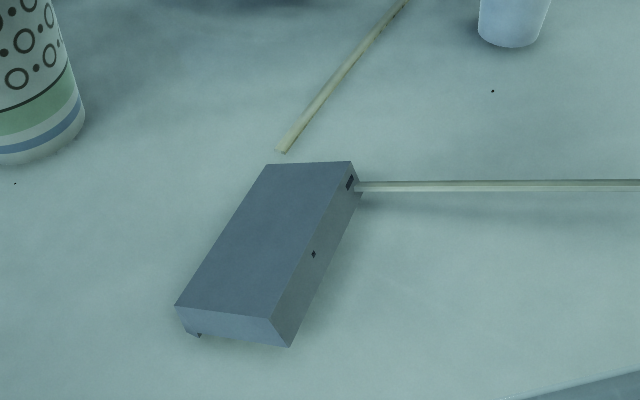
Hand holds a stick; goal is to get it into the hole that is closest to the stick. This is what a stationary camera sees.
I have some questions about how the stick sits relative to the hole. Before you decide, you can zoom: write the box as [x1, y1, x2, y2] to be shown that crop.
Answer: [320, 130, 420, 230]
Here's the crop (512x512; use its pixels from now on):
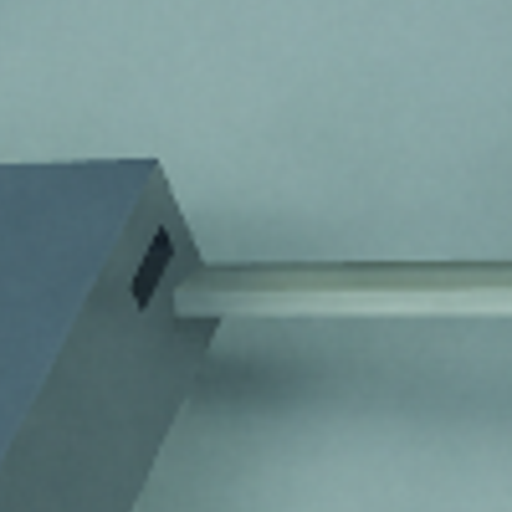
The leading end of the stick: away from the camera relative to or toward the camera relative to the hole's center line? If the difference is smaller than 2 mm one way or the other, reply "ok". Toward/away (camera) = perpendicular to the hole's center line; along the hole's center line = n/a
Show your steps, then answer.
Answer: Leading end at (190, 289), hole at (152, 267)
Gap along the axis ≈ 1.8 mm
Pushed straight in, it lands at (171, 289)
Its miss has a component of 19.1 px away from the camera
Scale that way ≈ 5.68 px/mm
Offset = 19.1 / 5.68 = 3.4 mm
=> away
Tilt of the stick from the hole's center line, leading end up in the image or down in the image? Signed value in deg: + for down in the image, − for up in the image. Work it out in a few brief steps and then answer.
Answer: Leading end at (190, 289)
20 mm back along its center line: (413, 289)
If it were straight, that would be at (413, 286)
The difference has a component of 2.7 px down in the image
At about 12.55 px/mm, that's 2.7 / 12.55 = 0.2 mm
Its tail end leans asin(0.2 / 20) = 1° that way, so its leading end points up in the image
=> -1
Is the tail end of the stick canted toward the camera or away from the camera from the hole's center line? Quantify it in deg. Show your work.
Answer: Leading end at (190, 289)
20 mm back along its center line: (413, 289)
If it were straight, that would be at (413, 286)
The difference has a component of 0.7 px toward the camera
At about 4.98 px/mm, that's 0.7 / 4.98 = 0.1 mm
Its tail end leans asin(0.1 / 20) = 0° that way
=> 0°
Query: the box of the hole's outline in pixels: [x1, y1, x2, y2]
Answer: [129, 222, 174, 314]
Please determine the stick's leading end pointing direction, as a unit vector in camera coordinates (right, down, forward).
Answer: [-0.85, -0.01, 0.53]
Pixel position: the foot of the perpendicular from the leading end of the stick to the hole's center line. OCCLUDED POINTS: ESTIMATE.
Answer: (171, 267)
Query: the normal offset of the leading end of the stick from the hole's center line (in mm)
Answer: 3.8
